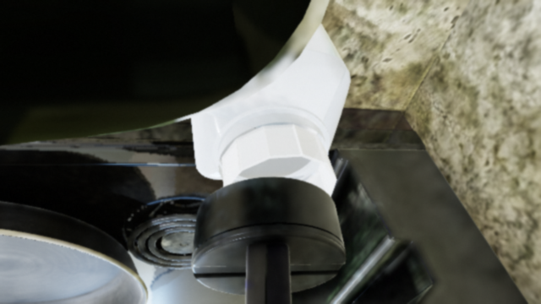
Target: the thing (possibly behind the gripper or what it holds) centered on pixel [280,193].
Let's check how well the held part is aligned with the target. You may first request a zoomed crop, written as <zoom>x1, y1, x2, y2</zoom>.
<zoom>100, 4, 400, 304</zoom>
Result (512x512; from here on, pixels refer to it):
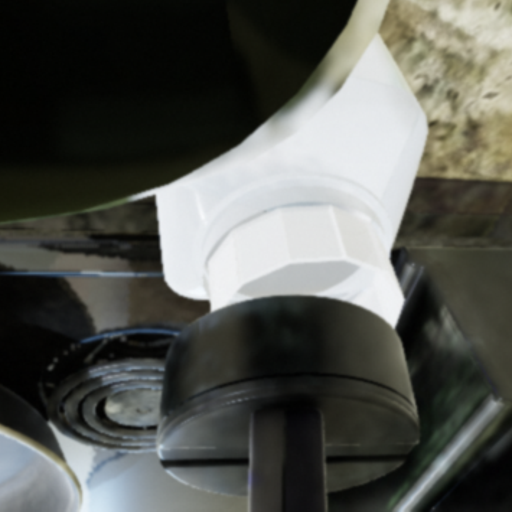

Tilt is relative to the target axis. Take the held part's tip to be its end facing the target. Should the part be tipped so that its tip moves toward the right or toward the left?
Its tip should move toward the left.

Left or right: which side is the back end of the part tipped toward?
Left

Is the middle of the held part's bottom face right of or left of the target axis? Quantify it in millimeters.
Left, 8 mm

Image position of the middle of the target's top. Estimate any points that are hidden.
(308, 322)

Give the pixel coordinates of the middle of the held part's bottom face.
(284, 364)

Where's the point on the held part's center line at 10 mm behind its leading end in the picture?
(287, 403)

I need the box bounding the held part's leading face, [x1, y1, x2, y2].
[165, 292, 401, 416]

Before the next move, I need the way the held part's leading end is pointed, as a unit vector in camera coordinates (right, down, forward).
[-0.06, -0.75, 0.66]

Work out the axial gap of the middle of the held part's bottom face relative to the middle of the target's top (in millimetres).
11 mm

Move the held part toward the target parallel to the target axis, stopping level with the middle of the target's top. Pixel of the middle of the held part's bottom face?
(278, 326)

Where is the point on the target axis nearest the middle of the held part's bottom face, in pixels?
(316, 360)

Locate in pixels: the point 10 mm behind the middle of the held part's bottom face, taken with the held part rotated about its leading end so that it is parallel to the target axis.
(291, 402)

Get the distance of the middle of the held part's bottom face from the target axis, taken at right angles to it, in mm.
8 mm
